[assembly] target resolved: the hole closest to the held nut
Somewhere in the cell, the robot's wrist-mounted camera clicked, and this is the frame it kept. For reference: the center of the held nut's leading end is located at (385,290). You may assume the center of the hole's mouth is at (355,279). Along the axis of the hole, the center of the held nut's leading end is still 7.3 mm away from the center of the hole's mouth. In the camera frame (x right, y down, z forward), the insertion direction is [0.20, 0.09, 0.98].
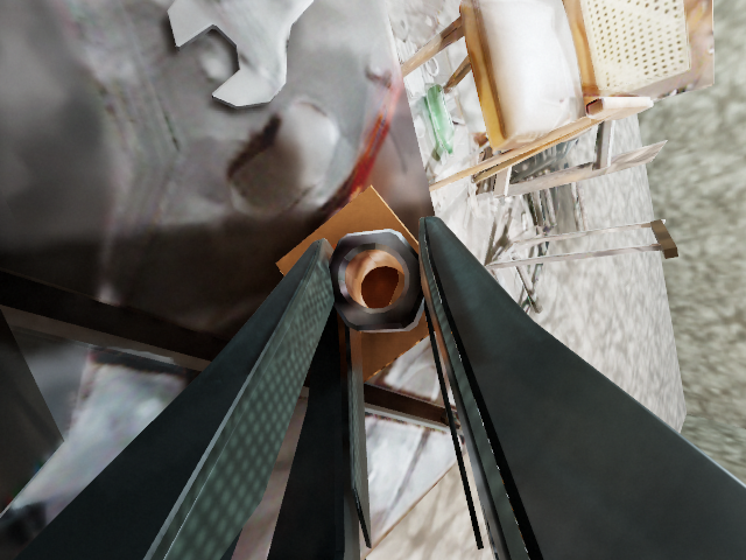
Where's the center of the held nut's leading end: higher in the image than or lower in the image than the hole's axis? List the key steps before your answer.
Leading end at (385,290), hole at (355,279)
Gap along the axis ≈ 7.3 mm
Pushed straight in, it lands at (389,292)
Its miss has a component of 12.9 px down in the image
Scale that way ≈ 3.49 px/mm
Offset = 12.9 / 3.49 = 3.7 mm
So: Lower
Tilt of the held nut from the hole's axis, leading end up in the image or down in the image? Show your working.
Leading end at (385,290)
10 mm back along its center line: (378,282)
If it were straight, that would be at (379,288)
The difference has a component of 5.7 px up in the image
At about 4.53 px/mm, that's 5.7 / 4.53 = 1.3 mm
Its tail end leans asin(1.3 / 10) = 7° that way, so its leading end points down in the image
So: Down
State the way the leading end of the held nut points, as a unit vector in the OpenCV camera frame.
[0.21, 0.22, 0.95]
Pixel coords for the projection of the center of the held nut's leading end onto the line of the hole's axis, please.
(348,277)
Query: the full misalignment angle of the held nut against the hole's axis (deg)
7
